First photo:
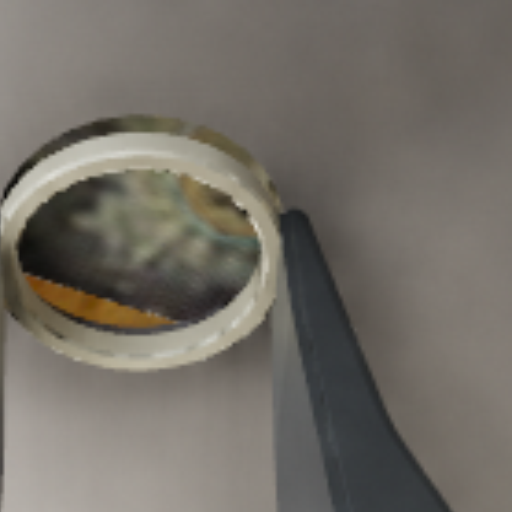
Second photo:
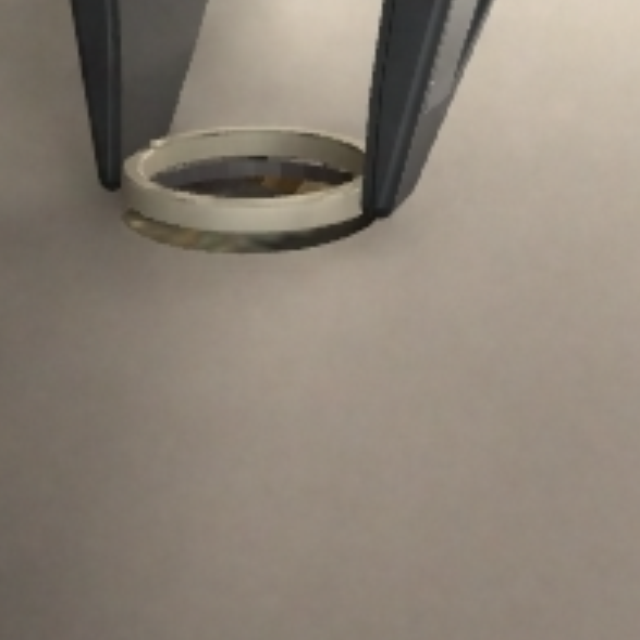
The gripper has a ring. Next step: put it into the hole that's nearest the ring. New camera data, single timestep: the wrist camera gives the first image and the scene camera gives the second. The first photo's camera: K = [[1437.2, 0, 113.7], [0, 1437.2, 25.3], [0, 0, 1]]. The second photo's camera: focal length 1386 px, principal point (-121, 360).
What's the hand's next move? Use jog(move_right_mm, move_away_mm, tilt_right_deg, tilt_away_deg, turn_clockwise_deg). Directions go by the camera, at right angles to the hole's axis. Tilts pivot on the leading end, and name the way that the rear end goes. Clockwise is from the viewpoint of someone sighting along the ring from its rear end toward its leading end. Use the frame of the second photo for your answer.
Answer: jog(-0.2, -0.2, -1, -2, 0)

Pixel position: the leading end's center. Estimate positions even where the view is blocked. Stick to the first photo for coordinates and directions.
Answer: (138, 246)

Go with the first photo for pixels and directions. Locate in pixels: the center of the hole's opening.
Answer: (140, 233)

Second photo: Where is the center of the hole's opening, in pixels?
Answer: (248, 203)

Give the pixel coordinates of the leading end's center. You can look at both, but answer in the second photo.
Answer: (250, 189)

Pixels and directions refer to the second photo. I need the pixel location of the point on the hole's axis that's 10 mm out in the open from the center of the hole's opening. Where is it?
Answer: (249, 123)

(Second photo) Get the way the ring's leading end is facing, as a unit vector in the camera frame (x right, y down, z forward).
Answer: [0.09, 0.90, 0.42]

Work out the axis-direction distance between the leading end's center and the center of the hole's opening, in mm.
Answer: 1.8 mm

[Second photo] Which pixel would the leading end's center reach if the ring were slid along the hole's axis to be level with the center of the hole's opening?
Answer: (250, 203)

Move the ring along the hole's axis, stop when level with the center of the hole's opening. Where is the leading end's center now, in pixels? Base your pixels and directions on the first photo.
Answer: (138, 235)

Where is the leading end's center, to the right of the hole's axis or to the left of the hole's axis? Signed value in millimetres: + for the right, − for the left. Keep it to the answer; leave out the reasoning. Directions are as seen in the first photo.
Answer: -0.2
